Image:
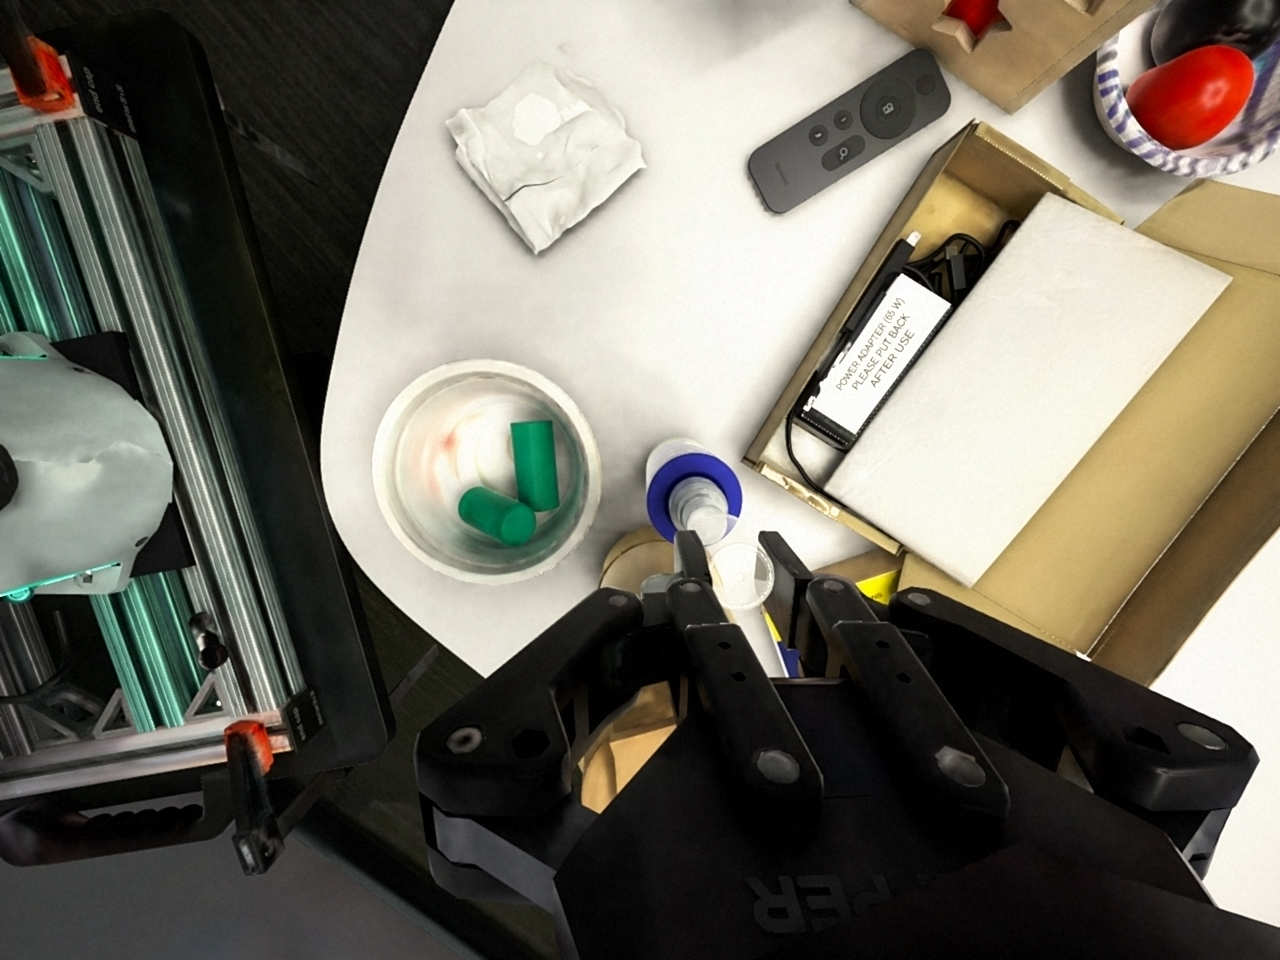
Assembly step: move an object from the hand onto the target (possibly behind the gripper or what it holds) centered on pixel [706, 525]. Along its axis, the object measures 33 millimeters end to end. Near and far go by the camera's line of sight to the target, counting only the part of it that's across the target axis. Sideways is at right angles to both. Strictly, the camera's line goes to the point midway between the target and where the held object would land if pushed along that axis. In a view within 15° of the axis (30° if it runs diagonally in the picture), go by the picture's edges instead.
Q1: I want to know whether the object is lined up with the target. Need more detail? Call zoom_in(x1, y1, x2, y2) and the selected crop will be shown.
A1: zoom_in(650, 480, 770, 600)
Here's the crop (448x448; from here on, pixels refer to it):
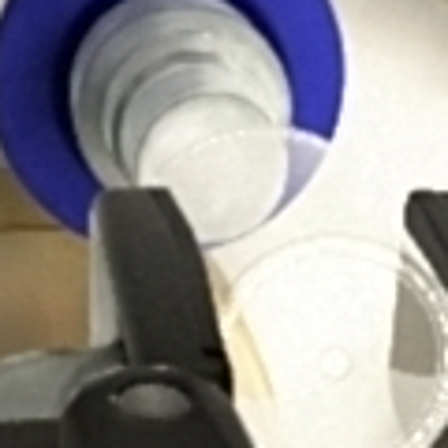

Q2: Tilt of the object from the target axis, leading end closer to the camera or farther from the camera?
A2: Farther

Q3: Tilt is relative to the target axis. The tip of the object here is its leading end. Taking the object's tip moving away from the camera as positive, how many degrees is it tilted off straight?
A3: 2°

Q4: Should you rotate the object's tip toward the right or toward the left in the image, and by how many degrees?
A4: Toward the right, 3°

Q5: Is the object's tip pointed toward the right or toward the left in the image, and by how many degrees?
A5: Toward the left, 3°

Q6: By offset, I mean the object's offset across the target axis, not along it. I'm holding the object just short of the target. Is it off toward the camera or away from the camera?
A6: It's off away from the camera.
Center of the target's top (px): x=211, y=168
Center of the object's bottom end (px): x=259, y=265
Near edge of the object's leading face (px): x=197, y=139
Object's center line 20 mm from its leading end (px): x=301, y=320
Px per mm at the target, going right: 8.9
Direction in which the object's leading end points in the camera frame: [-0.02, -0.10, 0.99]
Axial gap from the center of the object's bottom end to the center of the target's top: 32 mm
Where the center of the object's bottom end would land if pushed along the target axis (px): x=219, y=184
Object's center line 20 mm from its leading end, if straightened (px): x=292, y=332
